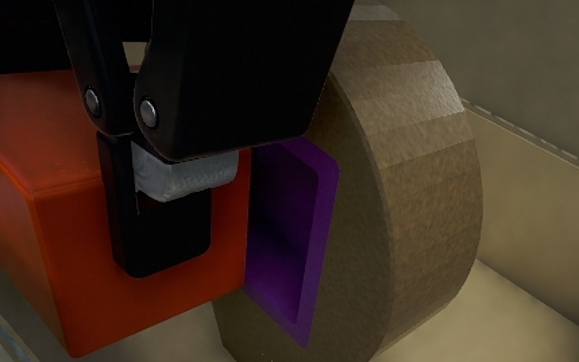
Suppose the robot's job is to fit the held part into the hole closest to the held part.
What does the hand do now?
Move the held part 11.9 mm down in the image and 18.5 mm closer to the camera. Then slide it straight in.
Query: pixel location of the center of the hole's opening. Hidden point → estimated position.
(246, 208)
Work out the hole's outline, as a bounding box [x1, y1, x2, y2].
[190, 77, 319, 327]
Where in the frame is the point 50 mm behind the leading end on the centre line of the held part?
(6, 230)
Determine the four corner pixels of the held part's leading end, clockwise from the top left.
(147, 61), (254, 147), (246, 287), (160, 204)
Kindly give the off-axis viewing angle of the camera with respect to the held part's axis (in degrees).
65 deg
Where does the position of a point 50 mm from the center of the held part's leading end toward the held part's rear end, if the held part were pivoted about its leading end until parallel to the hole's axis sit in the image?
(5, 229)
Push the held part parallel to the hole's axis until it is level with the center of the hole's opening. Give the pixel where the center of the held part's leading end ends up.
(203, 179)
